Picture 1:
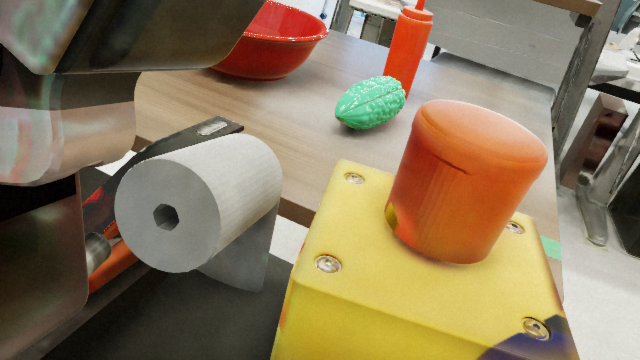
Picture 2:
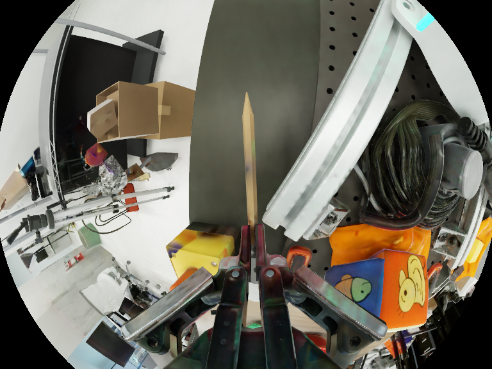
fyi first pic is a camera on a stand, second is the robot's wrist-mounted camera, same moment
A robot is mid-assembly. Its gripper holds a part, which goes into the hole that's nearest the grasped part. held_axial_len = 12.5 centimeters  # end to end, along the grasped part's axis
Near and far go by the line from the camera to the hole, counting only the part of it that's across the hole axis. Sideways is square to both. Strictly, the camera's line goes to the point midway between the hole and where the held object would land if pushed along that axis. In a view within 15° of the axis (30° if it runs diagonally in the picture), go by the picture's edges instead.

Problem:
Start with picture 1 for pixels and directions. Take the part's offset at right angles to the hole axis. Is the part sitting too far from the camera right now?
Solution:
No
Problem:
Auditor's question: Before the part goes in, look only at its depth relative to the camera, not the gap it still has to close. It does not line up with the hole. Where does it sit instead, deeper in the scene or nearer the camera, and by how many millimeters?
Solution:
Nearer the camera, 5 mm
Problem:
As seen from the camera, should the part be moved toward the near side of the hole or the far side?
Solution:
far
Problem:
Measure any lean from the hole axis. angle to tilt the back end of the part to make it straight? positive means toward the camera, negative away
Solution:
+7°
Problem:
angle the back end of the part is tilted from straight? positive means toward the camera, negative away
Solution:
-7°
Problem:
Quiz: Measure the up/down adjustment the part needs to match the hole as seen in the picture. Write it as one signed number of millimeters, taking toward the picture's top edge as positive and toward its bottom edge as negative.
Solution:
-2 mm
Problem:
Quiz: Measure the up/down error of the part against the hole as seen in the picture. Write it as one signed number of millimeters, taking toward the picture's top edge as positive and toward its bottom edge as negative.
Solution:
+2 mm
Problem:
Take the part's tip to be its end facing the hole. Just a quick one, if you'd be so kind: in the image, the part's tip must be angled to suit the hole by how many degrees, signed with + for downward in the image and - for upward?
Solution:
+12°
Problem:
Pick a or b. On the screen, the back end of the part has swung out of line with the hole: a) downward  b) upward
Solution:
a
